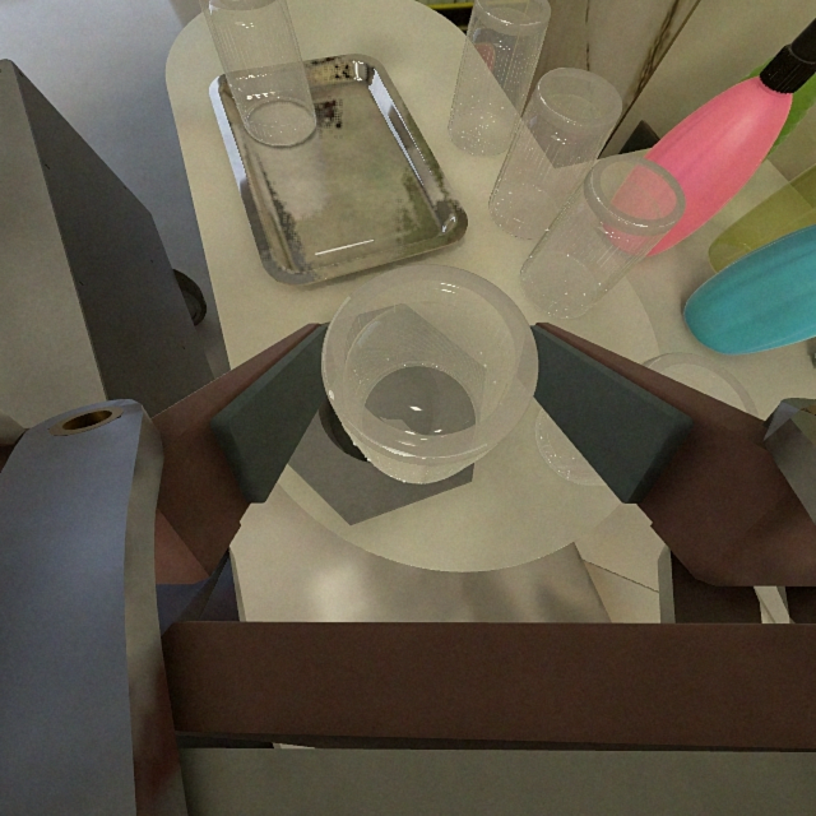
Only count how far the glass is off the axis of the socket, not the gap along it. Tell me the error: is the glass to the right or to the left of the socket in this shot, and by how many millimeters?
To the right, 25 millimeters

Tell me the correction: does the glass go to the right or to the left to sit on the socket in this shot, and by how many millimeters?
To the left, 25 millimeters

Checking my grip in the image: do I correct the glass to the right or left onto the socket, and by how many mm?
Left, 25 mm

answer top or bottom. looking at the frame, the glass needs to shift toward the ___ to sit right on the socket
top

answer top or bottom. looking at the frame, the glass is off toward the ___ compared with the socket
bottom

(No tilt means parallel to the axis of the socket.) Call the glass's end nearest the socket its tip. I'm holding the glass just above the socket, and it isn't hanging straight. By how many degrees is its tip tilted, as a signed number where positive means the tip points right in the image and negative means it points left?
3°

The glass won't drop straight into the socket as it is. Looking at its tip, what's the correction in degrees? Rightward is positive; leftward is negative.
-3°
